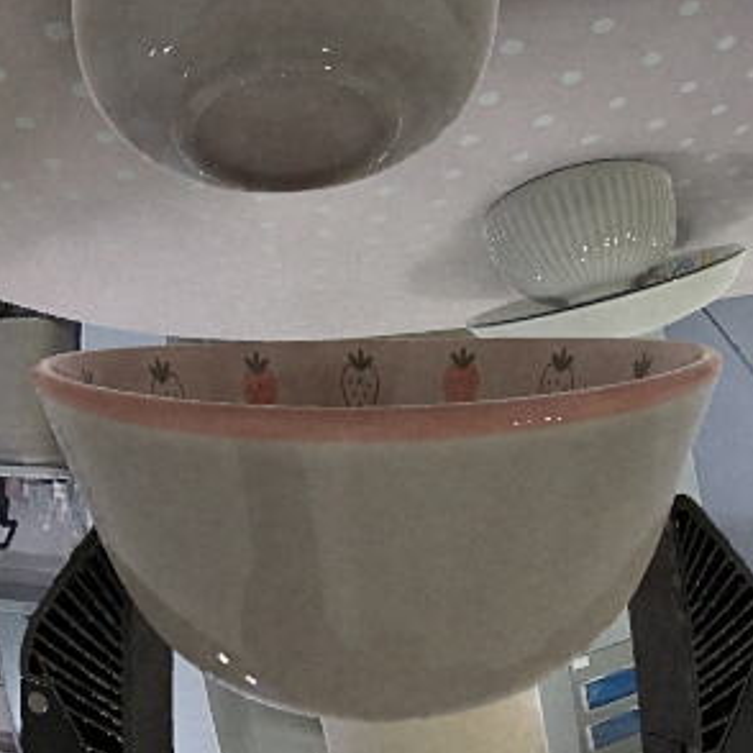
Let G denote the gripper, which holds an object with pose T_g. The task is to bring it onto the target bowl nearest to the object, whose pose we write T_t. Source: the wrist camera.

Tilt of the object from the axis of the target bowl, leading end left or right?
right
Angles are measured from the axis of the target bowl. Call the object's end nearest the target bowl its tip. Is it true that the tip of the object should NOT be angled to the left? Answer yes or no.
no
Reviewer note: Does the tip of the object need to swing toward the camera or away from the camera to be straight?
The tip needs to swing 16° away from the camera.
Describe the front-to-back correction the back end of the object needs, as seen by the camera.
Leaning toward the camera
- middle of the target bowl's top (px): [287, 139]
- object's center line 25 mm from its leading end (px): [380, 478]
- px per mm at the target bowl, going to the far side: 2.5
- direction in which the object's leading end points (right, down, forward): [-0.02, -0.99, 0.12]
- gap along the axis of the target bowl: 48.1 mm
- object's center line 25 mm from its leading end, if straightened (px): [394, 483]
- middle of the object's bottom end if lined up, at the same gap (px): [301, 358]
